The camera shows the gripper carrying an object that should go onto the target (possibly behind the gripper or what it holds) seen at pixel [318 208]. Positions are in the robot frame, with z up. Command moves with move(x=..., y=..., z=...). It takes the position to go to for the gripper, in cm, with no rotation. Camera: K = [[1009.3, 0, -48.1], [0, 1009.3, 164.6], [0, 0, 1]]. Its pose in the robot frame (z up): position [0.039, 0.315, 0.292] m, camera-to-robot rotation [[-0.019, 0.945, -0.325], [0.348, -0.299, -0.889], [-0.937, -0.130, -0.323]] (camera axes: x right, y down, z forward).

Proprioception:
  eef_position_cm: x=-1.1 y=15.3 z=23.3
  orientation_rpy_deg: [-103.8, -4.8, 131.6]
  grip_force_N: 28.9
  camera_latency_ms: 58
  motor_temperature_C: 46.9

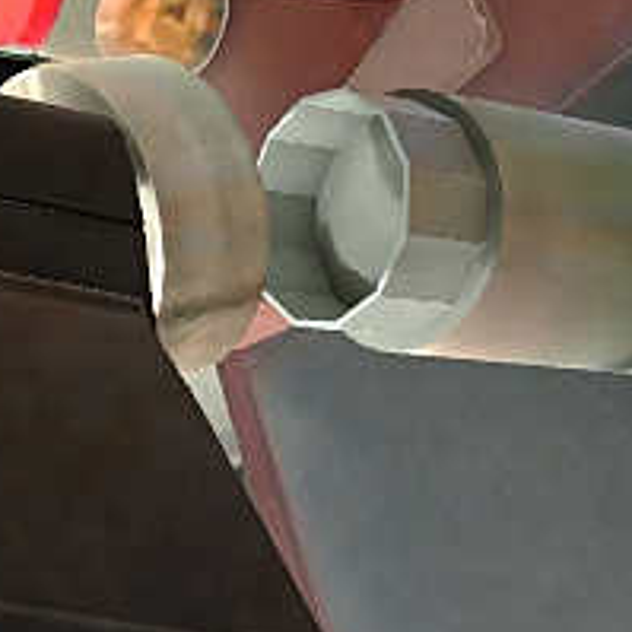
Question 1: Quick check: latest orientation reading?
[-103.8, -4.8, 131.6]
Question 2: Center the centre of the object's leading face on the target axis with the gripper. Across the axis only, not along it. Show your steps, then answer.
Now at x=-1.1 y=15.3 z=23.3
Move by x=-1.2 y=-1.5 z=0.0
x: -1.1 - 1.2 = -2.3
y: 15.3 - 1.5 = 13.8
z: 23.3 + 0.0 = 23.3
Answer: move(x=-2.3, y=13.8, z=23.3)
